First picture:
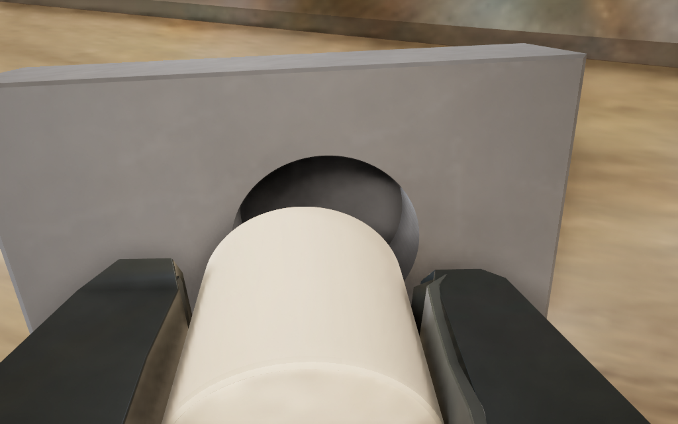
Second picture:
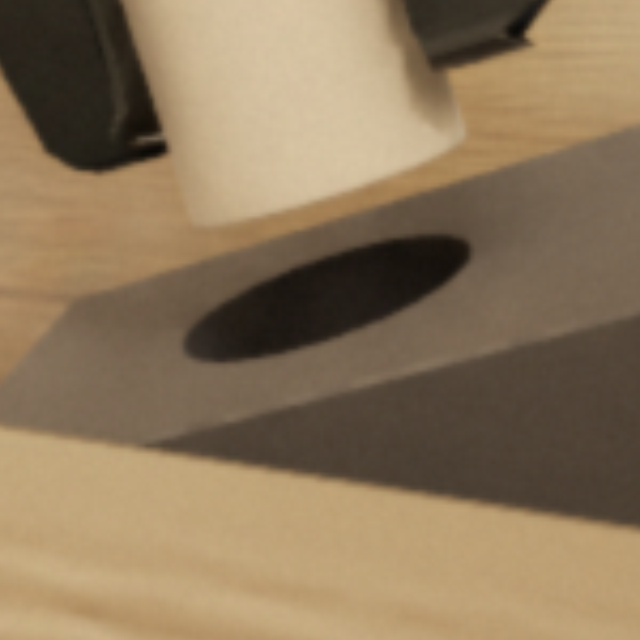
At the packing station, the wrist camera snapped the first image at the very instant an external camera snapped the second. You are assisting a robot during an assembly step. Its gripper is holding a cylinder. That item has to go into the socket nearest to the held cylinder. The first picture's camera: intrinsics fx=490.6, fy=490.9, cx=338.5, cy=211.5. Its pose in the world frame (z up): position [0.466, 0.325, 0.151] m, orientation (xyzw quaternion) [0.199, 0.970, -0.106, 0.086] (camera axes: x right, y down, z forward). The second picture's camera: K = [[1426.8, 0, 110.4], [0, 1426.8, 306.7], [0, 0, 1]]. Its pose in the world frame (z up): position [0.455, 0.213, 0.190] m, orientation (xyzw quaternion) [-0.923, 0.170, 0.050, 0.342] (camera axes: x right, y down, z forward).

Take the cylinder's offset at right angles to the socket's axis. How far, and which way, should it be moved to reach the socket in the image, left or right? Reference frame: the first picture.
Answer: 4.4 mm right
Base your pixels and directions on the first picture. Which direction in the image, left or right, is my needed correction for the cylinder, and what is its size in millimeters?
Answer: Right, 4.4 mm
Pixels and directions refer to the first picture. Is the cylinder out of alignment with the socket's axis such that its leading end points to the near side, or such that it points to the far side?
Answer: near side
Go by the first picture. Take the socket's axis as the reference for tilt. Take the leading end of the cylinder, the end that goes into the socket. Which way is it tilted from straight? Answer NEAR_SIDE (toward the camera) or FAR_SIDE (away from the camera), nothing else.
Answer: NEAR_SIDE
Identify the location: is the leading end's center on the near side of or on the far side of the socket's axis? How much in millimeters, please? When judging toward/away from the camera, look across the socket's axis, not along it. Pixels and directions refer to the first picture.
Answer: far side, 1.9 mm
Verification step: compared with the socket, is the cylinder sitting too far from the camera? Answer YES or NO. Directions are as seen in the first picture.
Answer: YES
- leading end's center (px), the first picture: [304, 290]
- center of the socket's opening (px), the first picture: [326, 244]
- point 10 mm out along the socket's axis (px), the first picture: [330, 272]
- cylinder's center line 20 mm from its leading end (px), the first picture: [304, 392]
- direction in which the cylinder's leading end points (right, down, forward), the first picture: [-0.06, -0.46, 0.88]
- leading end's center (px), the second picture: [327, 182]
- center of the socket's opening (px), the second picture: [323, 295]
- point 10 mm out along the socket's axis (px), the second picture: [292, 211]
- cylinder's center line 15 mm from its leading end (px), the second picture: [285, 48]
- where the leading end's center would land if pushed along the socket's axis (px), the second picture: [362, 279]
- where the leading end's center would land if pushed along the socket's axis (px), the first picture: [302, 255]
